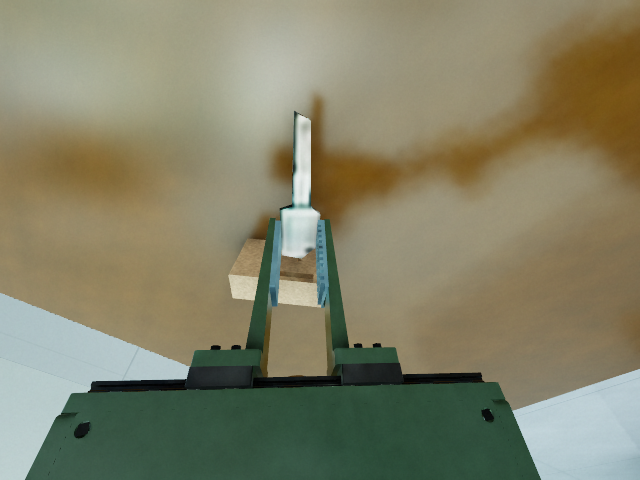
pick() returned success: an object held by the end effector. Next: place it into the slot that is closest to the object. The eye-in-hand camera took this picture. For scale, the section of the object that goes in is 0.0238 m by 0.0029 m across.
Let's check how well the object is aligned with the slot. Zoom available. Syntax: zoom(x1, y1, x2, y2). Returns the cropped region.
zoom(180, 120, 390, 330)
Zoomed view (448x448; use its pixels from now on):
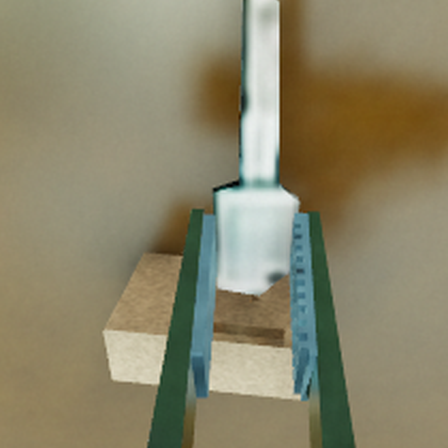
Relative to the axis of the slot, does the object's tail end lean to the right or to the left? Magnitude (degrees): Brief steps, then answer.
Leading end at [253, 293]
50 mm back along its center line: [255, 150]
If it were straight, that would be at [255, 150]
The difference has a component of 0.8 px to the left
At about 3.7 px/mm, that's 0.8 / 3.7 = 0.2 mm
Its tail end leans asin(0.2 / 50) = 0° that way
Answer: 0°
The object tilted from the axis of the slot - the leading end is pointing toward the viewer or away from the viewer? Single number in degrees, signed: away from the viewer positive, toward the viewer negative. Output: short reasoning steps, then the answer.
Leading end at [253, 293]
50 mm back along its center line: [255, 150]
If it were straight, that would be at [255, 150]
The difference has a component of 0.0 px away from the viewer
At about 1.63 px/mm, that's 0.0 / 1.63 = 0.0 mm
Its tail end leans asin(0.0 / 50) = 0° that way
Answer: 0
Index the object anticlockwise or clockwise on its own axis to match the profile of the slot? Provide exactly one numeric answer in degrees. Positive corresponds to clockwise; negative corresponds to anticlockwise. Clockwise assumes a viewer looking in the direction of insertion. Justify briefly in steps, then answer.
Across its leading end, its midline runs from [243, 293] to [263, 292]
Matched to the slot, that would run from [243, 292] to [263, 294]
So it's rolled about 13° anticlockwise
Answer: 13
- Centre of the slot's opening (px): [246, 330]
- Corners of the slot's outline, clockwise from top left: [210, 322], [285, 329], [284, 339], [207, 332]
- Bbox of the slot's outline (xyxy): [207, 322, 285, 339]
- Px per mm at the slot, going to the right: 3.0
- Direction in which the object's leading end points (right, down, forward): [-0.06, 0.81, 0.59]
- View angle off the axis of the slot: 46°
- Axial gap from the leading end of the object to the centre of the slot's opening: 16.8 mm
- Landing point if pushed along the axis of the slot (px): [252, 331]
